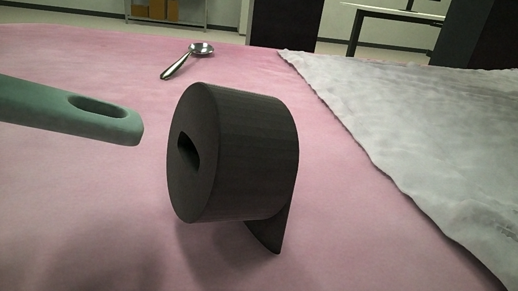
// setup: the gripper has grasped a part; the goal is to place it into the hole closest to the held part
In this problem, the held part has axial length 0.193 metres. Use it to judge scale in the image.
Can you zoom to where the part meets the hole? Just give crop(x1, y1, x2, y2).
crop(0, 11, 280, 291)
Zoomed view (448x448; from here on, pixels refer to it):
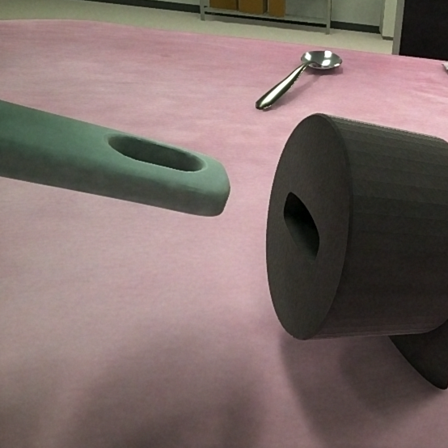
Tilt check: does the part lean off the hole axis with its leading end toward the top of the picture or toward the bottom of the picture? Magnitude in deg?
down, 8°
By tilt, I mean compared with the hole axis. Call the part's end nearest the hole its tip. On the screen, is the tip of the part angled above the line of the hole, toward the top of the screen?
No
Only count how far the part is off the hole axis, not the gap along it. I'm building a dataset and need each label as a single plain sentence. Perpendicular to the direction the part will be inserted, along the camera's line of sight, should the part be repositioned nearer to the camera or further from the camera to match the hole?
It should be repositioned nearer to the camera.
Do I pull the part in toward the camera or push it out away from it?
Pull it in toward the camera, 7.9 mm.
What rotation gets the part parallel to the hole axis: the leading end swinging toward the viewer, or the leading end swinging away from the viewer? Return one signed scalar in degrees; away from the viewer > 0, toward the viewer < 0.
-4
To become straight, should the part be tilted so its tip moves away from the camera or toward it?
It should be tilted so its tip moves toward the camera.
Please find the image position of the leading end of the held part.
(224, 187)
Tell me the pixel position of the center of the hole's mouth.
(300, 224)
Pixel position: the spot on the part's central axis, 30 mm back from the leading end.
(55, 146)
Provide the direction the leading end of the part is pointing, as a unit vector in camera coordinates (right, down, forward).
[0.77, 0.21, 0.60]
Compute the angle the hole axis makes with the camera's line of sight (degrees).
69°
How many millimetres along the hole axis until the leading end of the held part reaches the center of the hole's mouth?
14.5 mm
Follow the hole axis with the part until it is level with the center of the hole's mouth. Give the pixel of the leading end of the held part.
(290, 194)
